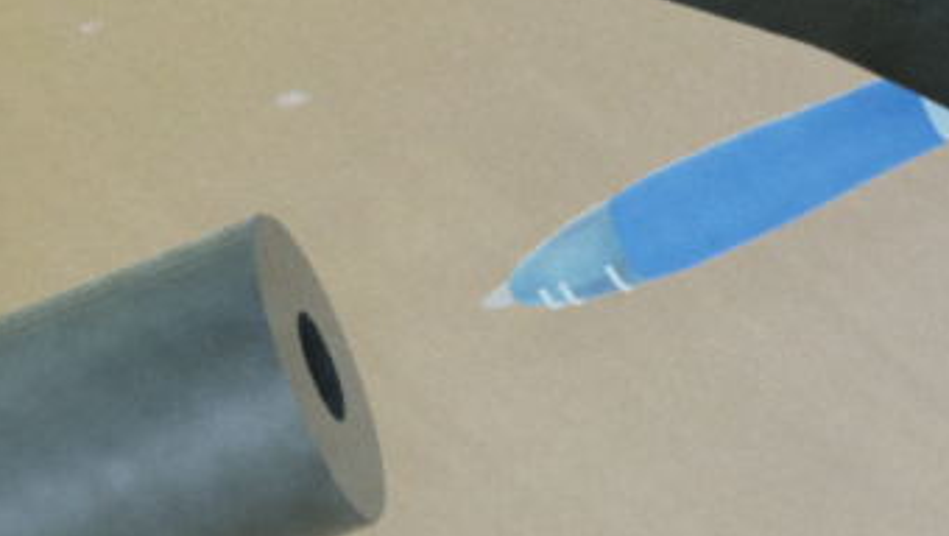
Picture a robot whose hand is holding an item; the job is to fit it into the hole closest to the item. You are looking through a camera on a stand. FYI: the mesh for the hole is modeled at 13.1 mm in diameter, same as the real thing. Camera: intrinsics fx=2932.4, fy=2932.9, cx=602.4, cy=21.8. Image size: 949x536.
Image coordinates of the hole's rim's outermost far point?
[333, 361]

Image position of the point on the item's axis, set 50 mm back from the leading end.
[880, 125]

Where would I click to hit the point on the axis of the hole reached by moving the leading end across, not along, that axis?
[475, 306]

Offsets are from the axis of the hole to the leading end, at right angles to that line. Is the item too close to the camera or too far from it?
Too far

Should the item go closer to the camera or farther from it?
Closer

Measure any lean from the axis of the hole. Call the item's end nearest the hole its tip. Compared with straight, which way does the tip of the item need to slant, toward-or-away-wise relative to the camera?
Toward the camera

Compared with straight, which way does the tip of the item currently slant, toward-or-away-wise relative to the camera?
Away from the camera

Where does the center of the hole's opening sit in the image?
[321, 366]

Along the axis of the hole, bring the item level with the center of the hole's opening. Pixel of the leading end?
[333, 363]

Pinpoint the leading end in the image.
[484, 305]
